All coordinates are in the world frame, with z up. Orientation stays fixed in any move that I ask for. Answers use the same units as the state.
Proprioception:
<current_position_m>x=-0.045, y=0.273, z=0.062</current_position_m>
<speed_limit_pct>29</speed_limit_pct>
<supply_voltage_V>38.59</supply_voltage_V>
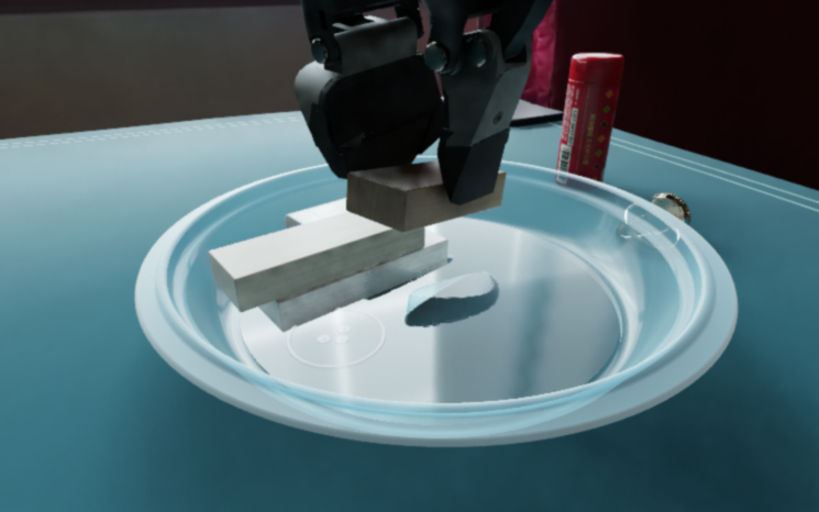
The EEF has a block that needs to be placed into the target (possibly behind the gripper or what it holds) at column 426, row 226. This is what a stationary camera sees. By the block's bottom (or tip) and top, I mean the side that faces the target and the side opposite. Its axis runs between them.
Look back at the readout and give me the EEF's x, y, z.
x=-0.045, y=0.273, z=0.062
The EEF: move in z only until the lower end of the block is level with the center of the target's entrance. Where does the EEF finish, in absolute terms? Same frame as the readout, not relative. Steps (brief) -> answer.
Now at x=-0.045, y=0.273, z=0.062
Move by x=0.000, y=0.000, z=-0.016
x: -0.045 + 0.000 = -0.045
y: 0.273 + 0.000 = 0.273
z: 0.062 - 0.016 = 0.046
Final answer: x=-0.045, y=0.273, z=0.046
